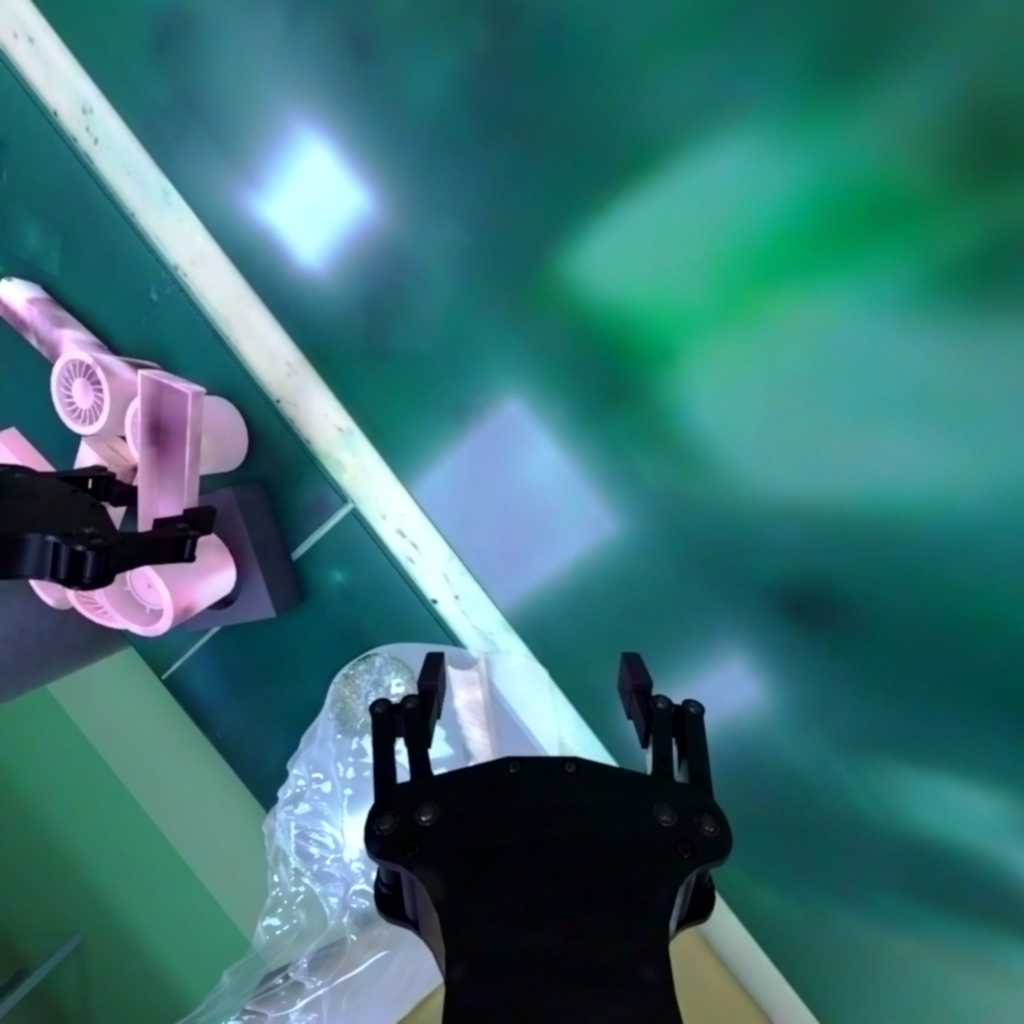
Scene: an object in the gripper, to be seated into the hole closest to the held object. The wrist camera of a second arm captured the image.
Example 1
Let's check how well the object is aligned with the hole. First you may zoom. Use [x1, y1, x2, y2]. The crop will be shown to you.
[90, 470, 320, 700]
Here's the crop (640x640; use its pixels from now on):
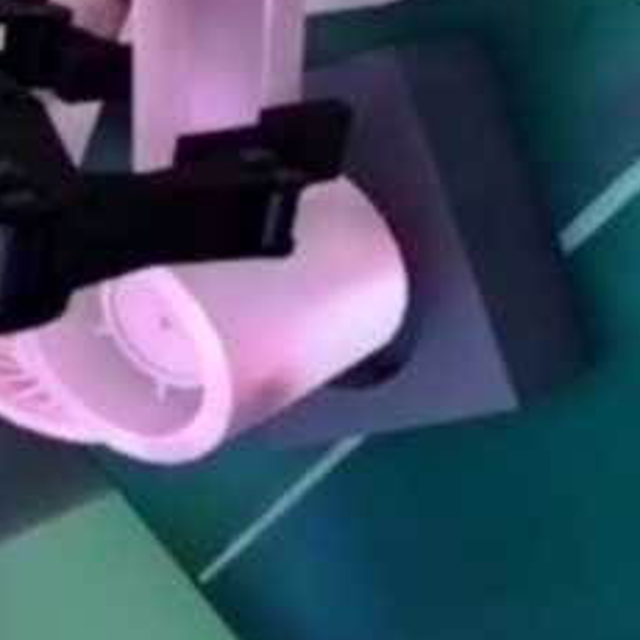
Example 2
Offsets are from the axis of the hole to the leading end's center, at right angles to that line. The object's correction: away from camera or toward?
Away from the camera.
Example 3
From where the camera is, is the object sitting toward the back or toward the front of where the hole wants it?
front
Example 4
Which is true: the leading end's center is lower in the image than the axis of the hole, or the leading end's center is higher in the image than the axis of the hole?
higher
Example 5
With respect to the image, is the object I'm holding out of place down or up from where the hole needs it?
up
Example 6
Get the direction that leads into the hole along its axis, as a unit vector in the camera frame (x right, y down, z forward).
[0.23, -0.19, 0.95]
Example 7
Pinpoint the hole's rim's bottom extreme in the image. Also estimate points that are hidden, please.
(373,388)
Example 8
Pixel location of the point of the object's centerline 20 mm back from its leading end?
(234,290)
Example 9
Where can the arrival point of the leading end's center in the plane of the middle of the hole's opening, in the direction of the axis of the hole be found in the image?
(376,233)
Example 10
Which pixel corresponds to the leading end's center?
(306,255)
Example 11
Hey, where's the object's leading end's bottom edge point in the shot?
(364,354)
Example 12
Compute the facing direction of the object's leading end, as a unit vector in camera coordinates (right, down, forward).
[0.21, -0.31, 0.92]
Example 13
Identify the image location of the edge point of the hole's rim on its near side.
(410,258)
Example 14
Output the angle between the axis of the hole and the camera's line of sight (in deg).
52.2
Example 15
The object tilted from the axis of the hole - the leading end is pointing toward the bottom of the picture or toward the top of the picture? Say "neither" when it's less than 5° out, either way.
up
